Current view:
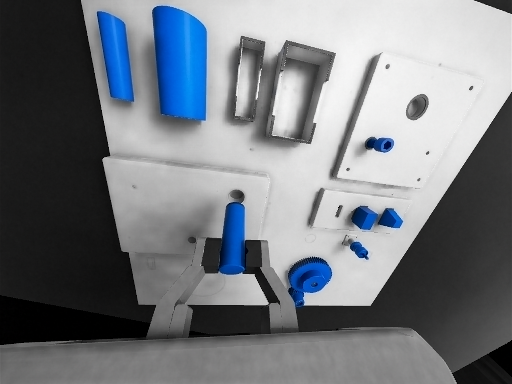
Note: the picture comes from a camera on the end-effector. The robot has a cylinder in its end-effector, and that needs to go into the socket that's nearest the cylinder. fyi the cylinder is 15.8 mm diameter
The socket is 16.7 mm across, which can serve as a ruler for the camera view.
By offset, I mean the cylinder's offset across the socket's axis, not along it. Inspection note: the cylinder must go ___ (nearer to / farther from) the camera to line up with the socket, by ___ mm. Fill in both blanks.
Farther from, 4.8 mm

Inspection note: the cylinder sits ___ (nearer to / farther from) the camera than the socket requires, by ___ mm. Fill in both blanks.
Nearer to, 4.8 mm

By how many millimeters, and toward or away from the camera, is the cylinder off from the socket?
4.8 mm toward the camera.

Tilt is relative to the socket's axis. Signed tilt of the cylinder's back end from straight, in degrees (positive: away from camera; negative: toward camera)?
+21°

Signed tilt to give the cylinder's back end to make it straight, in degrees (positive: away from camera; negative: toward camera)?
-21°

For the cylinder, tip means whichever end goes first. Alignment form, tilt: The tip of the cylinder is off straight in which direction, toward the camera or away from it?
The tip is off straight by 21° toward the camera.
